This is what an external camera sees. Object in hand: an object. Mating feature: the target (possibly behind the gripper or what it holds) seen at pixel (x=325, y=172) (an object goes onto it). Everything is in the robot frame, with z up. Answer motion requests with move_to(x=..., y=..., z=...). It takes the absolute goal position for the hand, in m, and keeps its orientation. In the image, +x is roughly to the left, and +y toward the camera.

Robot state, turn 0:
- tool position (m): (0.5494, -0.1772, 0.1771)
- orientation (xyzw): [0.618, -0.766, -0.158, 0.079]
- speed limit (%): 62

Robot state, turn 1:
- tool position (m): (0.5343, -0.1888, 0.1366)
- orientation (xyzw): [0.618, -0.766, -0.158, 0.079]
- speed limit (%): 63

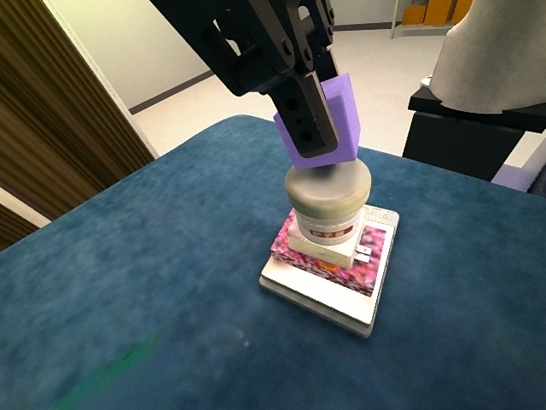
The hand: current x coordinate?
0.5343 m
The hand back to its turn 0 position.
move_to(x=0.5494, y=-0.1772, z=0.1771)
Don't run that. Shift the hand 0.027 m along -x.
move_to(x=0.5073, y=-0.1888, z=0.1366)
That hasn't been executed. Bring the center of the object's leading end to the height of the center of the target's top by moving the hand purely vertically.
move_to(x=0.5343, y=-0.1888, z=0.1261)
